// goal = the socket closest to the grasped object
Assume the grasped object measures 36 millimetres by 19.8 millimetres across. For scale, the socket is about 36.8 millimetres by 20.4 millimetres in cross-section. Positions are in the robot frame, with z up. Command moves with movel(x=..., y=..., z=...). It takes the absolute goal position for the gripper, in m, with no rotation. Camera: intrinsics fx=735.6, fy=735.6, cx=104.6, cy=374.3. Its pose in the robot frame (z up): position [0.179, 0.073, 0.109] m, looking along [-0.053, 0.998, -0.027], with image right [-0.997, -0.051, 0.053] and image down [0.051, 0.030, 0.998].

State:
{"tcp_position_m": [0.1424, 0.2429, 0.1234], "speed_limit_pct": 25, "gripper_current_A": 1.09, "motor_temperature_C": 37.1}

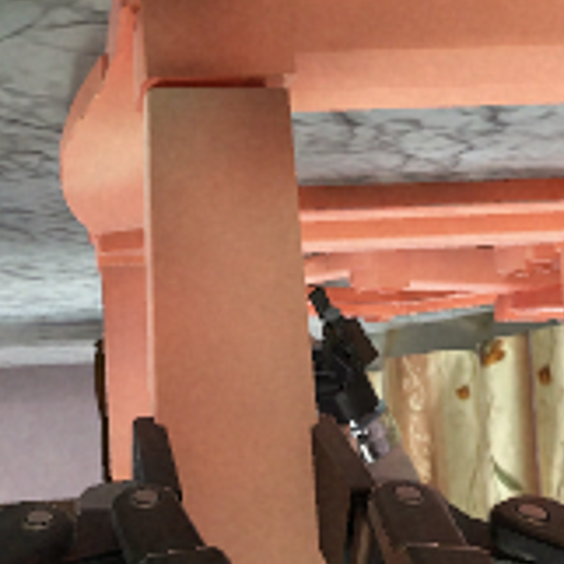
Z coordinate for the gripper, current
0.1234 m
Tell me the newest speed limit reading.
25%
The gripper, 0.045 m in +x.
movel(x=0.1874, y=0.2429, z=0.1234)
